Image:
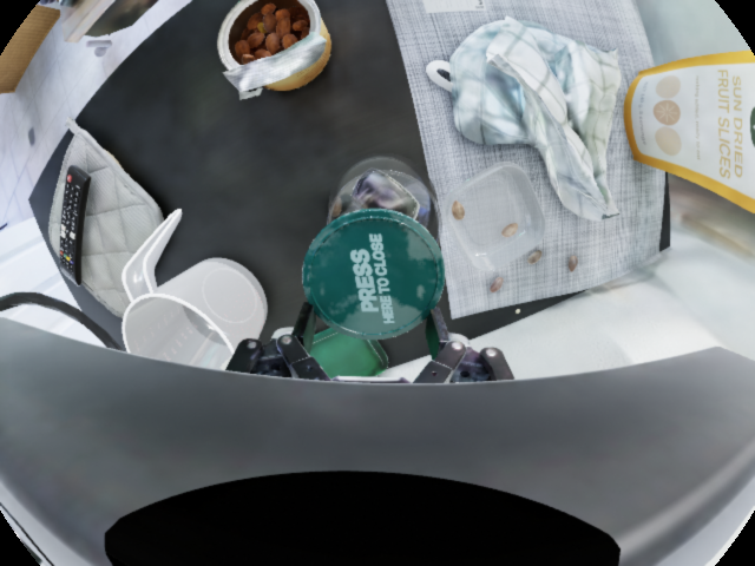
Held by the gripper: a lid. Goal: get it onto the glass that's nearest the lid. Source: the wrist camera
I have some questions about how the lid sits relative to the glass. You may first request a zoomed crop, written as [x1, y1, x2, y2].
[150, 100, 480, 430]
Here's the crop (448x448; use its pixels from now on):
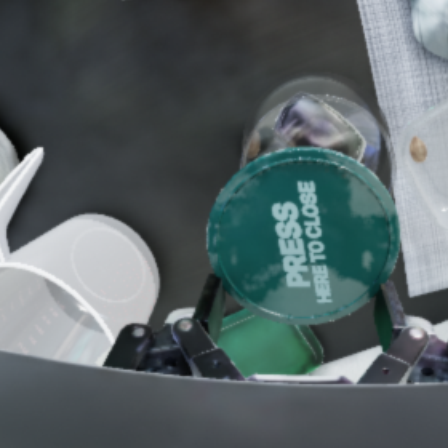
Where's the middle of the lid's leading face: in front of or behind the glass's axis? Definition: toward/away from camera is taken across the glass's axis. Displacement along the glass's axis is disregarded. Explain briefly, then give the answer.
Leading end at (303, 241), glass at (318, 173)
Gap along the axis ≈ 8.7 mm
Pushed straight on, it lands at (303, 233)
Its miss has a component of 60.0 px away from the viewer
Scale that way ≈ 2.03 px/mm
Offset = 60.0 / 2.03 = 29.6 mm
Answer: behind
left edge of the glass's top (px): (239, 175)
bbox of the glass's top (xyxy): [239, 95, 396, 245]
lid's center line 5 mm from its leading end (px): (303, 246)
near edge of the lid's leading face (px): (301, 145)
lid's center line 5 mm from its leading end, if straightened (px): (303, 245)
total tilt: 1°
